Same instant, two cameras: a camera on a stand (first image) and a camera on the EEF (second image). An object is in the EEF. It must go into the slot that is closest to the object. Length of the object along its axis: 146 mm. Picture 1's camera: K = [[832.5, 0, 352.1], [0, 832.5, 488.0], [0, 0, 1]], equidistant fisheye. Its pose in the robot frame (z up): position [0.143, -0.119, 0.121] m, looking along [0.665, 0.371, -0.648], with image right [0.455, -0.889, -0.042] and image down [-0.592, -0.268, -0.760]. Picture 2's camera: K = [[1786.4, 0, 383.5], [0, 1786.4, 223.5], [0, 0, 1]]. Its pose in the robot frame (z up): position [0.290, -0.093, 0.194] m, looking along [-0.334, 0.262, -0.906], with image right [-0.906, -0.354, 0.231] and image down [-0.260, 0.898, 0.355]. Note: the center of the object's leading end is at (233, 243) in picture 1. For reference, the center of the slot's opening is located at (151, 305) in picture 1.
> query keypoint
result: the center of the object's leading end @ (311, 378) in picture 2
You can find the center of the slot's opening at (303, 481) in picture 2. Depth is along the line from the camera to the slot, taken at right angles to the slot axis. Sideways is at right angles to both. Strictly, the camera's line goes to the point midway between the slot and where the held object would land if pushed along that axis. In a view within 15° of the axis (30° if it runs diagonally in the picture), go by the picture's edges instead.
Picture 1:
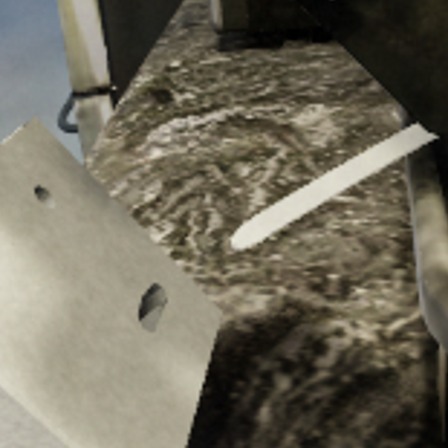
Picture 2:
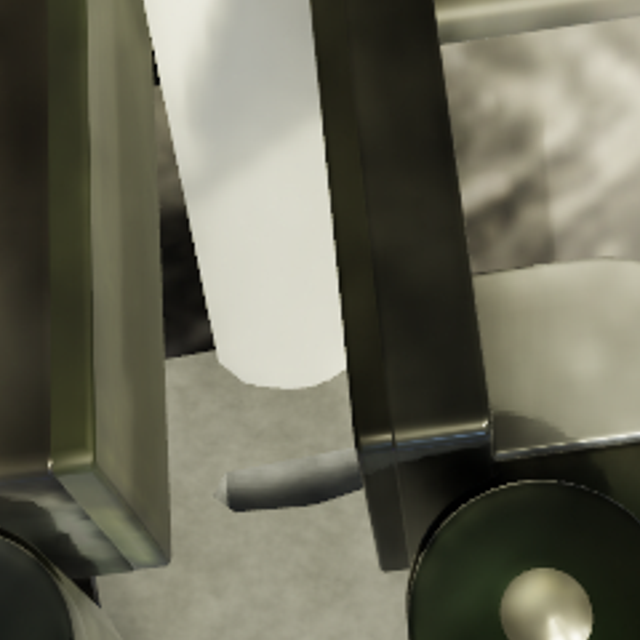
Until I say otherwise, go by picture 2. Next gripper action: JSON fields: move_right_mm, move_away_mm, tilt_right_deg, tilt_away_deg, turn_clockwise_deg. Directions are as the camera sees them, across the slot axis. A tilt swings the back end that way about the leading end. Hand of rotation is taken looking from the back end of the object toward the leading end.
{"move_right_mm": -0.4, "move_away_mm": 0.0, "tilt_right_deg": 9, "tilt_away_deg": -5, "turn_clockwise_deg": 0}
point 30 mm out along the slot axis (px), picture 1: (286, 203)
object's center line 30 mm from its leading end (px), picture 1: (391, 147)
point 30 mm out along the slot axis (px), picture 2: (307, 307)
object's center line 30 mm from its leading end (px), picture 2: (251, 132)
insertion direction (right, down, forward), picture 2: [-0.05, 0.56, 0.83]
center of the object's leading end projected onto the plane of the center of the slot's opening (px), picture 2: (308, 481)
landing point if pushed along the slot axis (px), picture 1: (151, 306)
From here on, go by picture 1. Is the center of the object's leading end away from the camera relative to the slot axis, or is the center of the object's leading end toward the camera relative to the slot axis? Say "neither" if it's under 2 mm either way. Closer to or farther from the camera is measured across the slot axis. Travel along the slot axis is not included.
neither
